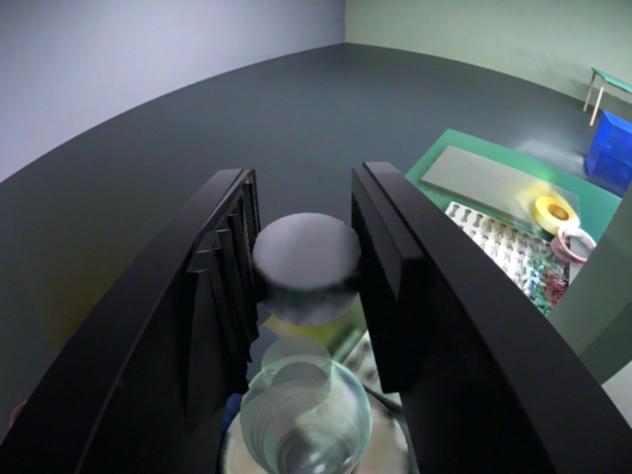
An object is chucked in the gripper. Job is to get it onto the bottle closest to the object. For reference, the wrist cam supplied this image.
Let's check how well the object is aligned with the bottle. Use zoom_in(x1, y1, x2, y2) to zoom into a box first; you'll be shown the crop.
zoom_in(190, 224, 440, 474)
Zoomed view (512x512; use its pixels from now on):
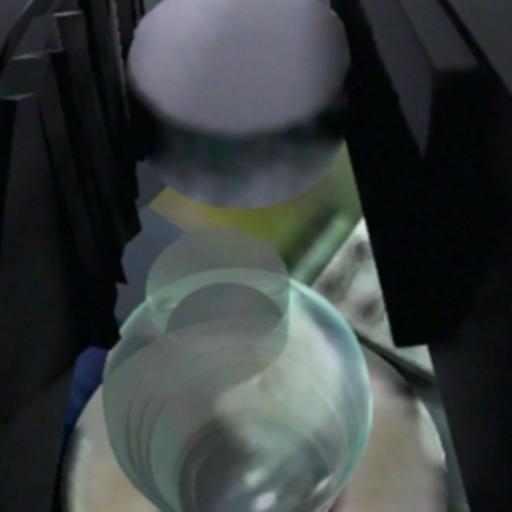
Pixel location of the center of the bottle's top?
(217, 287)
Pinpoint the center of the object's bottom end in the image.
(242, 126)
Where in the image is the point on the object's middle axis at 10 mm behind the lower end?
(239, 70)
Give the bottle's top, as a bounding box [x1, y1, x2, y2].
[145, 227, 290, 354]
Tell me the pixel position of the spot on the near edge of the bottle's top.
(224, 354)
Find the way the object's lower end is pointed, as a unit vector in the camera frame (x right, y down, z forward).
[0.01, 0.73, 0.68]
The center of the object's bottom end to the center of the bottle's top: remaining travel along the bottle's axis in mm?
30.1 mm
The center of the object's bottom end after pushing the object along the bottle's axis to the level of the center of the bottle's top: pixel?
(249, 247)
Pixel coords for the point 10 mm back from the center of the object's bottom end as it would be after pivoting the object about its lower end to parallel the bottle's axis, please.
(238, 69)
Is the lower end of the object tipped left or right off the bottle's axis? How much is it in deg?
0°
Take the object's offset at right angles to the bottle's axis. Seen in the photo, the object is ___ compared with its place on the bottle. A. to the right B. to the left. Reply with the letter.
A
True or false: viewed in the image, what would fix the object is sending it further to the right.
False
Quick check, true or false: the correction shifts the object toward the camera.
True
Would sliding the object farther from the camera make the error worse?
Yes
